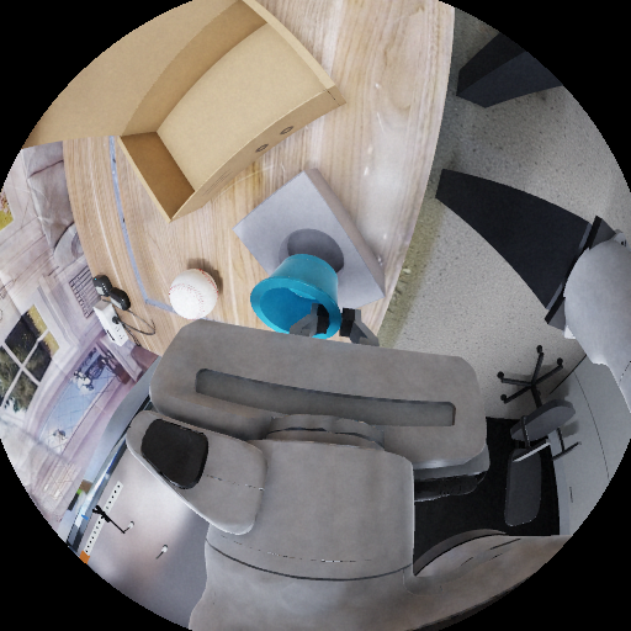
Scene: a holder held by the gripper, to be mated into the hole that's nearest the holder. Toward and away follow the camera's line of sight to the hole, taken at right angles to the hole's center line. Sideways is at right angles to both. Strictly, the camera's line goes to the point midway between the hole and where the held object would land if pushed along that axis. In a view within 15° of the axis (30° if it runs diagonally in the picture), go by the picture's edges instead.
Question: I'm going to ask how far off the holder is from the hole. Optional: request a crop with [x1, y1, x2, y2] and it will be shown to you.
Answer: [260, 200, 410, 350]
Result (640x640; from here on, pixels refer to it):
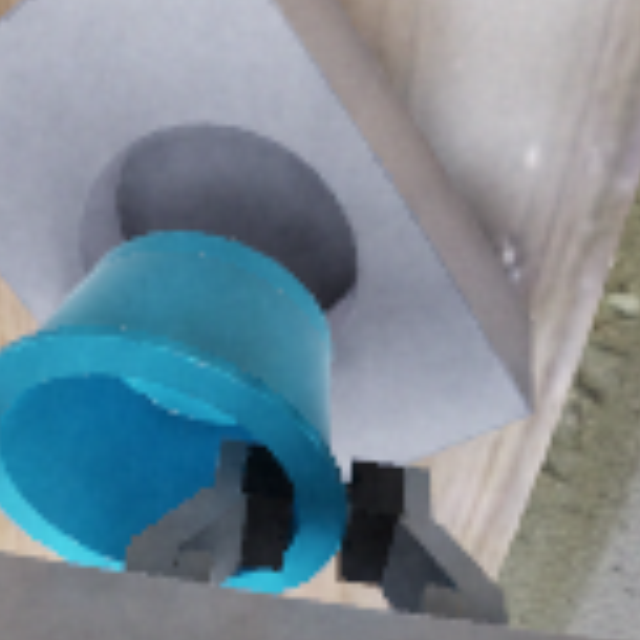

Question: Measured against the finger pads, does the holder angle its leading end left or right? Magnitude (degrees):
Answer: Right, 7°

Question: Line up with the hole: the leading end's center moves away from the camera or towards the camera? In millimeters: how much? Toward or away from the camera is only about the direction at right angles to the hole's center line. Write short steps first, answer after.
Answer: Leading end at (205,334), hole at (214,260)
Gap along the axis ≈ 19.5 mm
Pushed straight in, it lands at (228,292)
Its miss has a component of 20.7 px away from the camera
Scale that way ≈ 3.81 px/mm
Offset = 20.7 / 3.81 = 5.4 mm
So: Towards, 5.4 mm

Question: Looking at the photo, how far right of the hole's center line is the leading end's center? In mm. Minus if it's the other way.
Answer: 6.4

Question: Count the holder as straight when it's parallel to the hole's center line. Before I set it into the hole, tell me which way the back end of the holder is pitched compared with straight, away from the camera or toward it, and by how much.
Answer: Away from the camera by 12°

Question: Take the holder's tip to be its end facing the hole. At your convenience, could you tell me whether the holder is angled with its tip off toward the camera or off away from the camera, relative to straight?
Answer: Toward

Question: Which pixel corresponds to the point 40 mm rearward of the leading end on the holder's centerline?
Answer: (148,478)

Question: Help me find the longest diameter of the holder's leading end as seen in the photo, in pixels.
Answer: 257 px

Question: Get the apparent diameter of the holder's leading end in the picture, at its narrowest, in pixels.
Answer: 179 px

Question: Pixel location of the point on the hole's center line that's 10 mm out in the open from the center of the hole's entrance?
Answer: (202,280)

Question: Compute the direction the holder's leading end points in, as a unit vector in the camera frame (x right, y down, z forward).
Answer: [0.25, -0.77, 0.59]

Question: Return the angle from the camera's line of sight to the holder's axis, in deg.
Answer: 46°

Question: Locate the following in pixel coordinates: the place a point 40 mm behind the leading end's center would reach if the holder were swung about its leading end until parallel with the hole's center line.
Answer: (145,442)
